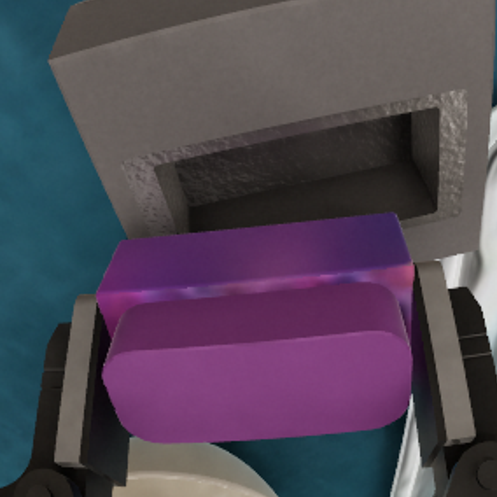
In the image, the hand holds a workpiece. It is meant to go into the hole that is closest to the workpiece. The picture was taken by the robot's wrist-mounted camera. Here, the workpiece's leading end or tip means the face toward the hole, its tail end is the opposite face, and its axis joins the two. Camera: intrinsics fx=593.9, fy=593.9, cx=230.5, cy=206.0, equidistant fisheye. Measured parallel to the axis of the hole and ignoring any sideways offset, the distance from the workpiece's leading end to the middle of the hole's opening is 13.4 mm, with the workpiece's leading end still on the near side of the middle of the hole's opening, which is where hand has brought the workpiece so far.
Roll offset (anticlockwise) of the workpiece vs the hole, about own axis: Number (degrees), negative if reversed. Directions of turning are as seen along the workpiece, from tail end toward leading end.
-4
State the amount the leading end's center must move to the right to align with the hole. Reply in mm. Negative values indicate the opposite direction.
13.9
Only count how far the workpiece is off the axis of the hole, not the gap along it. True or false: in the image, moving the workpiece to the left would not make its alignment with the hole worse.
False
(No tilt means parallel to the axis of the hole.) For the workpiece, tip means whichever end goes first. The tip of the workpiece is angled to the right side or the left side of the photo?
It is angled to the right side.
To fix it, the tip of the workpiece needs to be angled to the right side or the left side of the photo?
It needs to be angled to the left side.
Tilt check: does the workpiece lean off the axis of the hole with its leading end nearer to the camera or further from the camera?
Further
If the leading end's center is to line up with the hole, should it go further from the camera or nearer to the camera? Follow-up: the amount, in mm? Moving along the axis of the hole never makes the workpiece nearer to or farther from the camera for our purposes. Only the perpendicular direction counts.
Nearer, 12.9 mm
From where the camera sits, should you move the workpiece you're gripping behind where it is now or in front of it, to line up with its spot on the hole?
In front
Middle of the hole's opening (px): [307, 191]
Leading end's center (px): [263, 282]
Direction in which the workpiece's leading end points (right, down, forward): [0.05, -0.47, 0.88]
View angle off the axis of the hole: 42°
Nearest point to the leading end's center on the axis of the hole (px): [317, 231]
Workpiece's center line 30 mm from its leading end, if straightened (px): [279, 396]
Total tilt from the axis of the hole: 16°
